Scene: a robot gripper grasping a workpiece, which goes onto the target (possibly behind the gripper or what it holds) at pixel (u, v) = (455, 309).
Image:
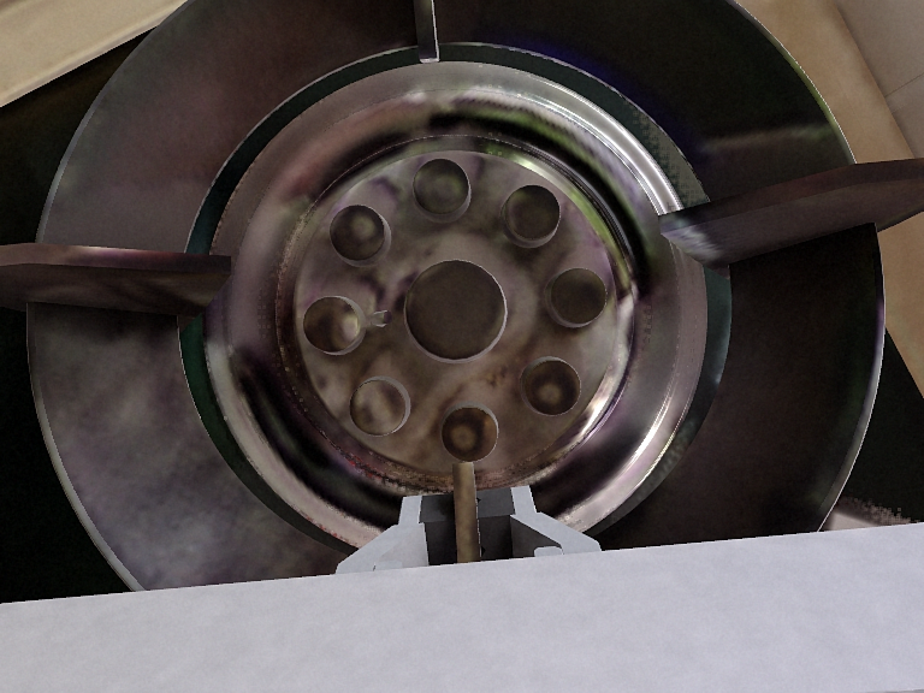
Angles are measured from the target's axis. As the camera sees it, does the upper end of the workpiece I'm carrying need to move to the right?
Yes

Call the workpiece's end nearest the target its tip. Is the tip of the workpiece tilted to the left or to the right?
The tip is tilted to the right.

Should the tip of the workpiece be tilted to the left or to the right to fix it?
The tip should be tilted to the left.

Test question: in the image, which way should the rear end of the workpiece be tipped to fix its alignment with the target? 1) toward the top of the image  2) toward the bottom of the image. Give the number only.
2

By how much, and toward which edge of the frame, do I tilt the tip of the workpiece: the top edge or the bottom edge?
12° toward the top edge
